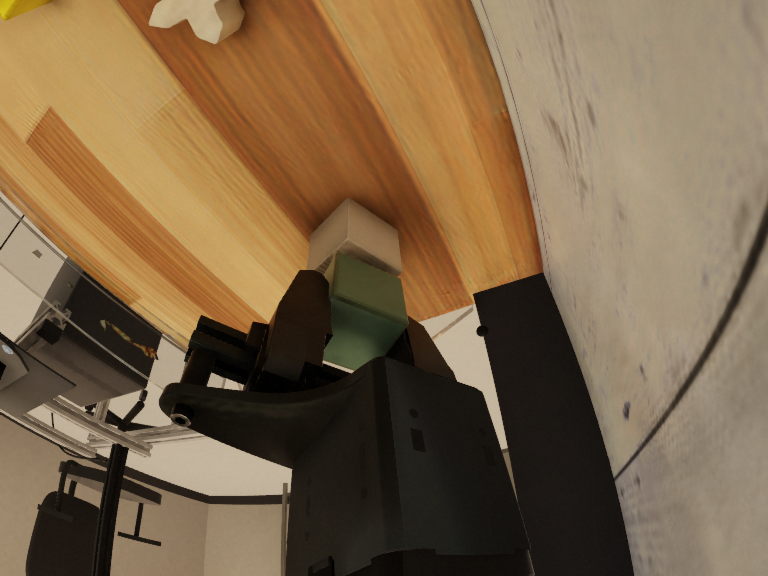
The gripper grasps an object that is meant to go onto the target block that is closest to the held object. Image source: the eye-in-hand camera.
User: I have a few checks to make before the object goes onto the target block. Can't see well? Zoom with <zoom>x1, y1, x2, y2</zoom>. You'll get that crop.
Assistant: <zoom>260, 200, 460, 400</zoom>
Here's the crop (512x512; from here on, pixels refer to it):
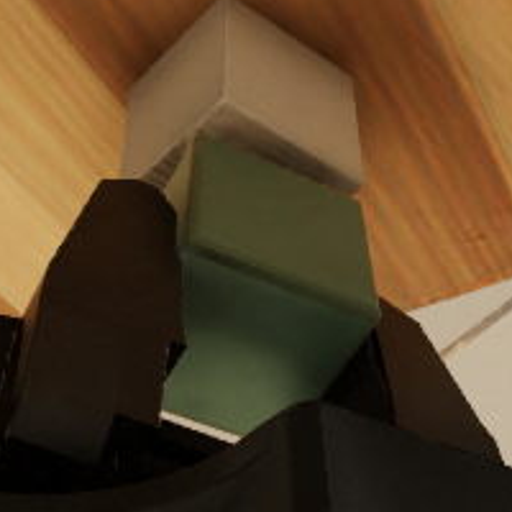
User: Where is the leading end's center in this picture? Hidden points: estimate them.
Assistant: (239, 235)
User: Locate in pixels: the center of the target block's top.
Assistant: (239, 195)
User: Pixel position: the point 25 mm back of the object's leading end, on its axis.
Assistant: (239, 339)
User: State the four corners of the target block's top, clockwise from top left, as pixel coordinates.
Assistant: (112, 202), (223, 99), (367, 188), (252, 274)
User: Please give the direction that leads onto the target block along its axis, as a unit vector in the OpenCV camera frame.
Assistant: [-0.05, -0.75, 0.66]
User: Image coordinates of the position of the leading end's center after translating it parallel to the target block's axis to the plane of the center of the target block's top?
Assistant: (239, 197)
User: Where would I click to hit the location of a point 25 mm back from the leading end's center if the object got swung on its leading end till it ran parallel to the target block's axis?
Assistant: (239, 367)
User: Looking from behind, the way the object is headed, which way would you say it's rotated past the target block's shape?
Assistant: Counterclockwise.
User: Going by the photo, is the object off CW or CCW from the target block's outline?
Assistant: It's off 13° CCW.
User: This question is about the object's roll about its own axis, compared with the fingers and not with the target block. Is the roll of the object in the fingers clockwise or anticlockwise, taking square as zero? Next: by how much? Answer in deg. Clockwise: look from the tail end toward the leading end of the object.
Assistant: Anticlockwise, 2 deg
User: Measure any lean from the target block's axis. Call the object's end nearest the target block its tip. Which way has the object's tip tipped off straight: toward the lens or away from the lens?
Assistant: Away from the lens, by 14°.
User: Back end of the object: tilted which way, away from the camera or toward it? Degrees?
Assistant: Toward the camera, 14°
